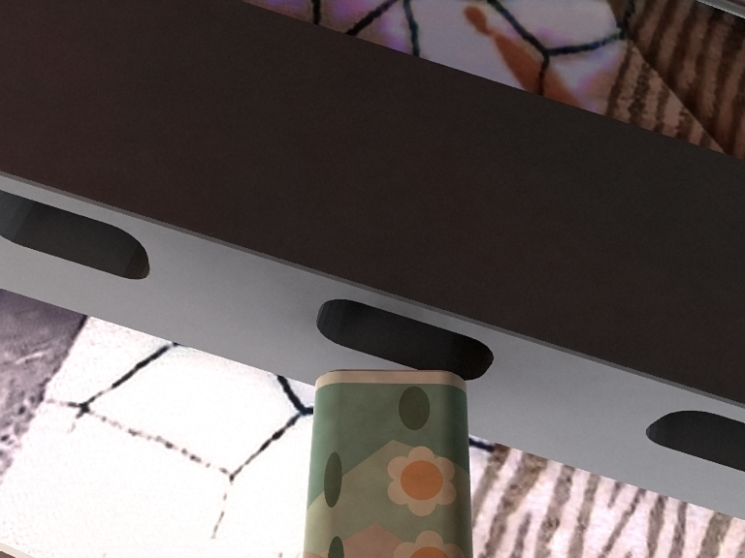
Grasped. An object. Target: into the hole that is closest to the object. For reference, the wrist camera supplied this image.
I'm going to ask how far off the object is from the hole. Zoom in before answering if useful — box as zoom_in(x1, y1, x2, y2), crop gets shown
zoom_in(260, 198, 620, 558)
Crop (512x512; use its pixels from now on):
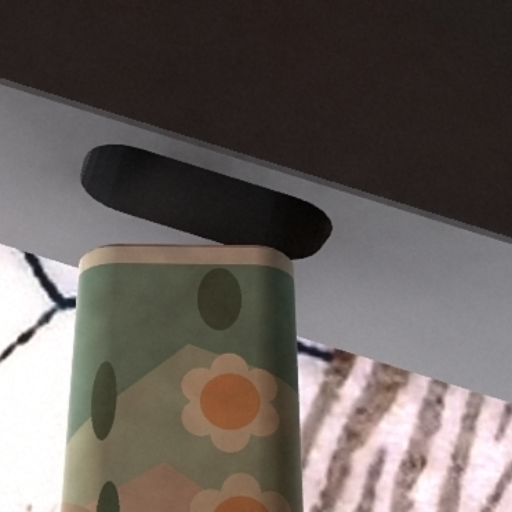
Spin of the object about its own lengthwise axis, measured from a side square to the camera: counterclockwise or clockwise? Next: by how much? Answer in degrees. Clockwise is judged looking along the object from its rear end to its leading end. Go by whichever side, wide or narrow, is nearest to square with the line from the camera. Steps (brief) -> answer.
Across its leading end, its midline runs from (80, 265) to (292, 268)
Square to the camera, that would run from (80, 264) to (292, 269)
So it's rolled about 1° counterclockwise
Answer: Counterclockwise, 1°
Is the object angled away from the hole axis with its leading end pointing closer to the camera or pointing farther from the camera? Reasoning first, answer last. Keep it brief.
If it were straight, the object would be seen about 68° from end-on
It's seen about 63° from end-on
Its rear end leans 68 - 63 = 5° closer to the camera, so its leading end points farther from the camera
Answer: Farther
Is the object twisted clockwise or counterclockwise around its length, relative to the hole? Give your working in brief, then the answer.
Across its leading end, its midline runs from (80, 265) to (292, 268)
Matched to the hole, that would run from (81, 255) to (289, 277)
So it's rolled about 12° counterclockwise
Answer: Counterclockwise
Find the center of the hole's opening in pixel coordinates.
(203, 205)
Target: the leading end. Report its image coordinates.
(186, 267)
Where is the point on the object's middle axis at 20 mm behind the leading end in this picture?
(183, 444)
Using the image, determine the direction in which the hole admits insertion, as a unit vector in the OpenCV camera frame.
[0.26, -0.84, 0.49]
